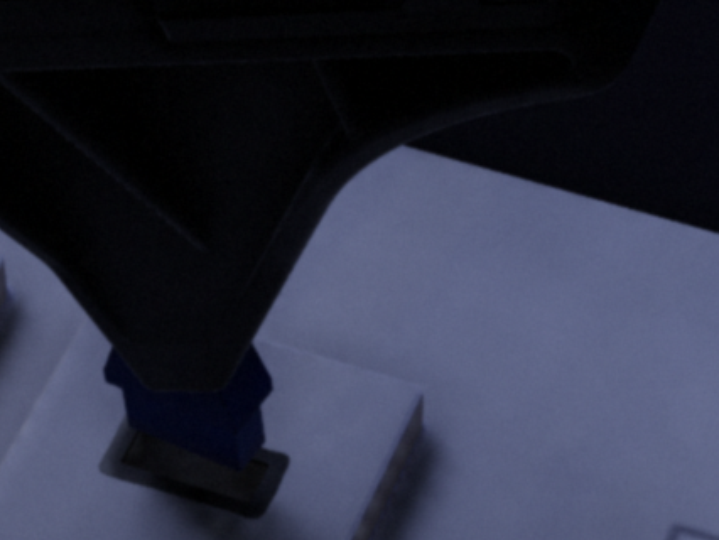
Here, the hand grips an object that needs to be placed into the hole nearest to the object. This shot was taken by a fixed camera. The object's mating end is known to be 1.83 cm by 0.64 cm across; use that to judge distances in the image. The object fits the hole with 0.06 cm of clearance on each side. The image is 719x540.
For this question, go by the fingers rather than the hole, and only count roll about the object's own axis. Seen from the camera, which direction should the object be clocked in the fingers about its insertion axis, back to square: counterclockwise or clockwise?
counterclockwise

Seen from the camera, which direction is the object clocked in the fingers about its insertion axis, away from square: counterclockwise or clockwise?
clockwise

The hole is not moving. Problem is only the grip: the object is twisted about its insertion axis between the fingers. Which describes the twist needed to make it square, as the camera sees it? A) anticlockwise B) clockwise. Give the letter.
A

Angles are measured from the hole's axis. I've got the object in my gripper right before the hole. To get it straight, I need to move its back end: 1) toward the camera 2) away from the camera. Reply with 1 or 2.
1

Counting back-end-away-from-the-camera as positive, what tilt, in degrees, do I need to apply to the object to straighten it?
-3 degrees

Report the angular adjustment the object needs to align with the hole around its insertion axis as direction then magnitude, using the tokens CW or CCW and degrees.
CCW 10

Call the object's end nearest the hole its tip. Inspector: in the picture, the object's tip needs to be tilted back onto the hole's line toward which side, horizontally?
Left

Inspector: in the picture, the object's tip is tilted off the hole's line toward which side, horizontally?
Right

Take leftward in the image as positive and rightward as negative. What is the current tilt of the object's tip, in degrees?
-5°
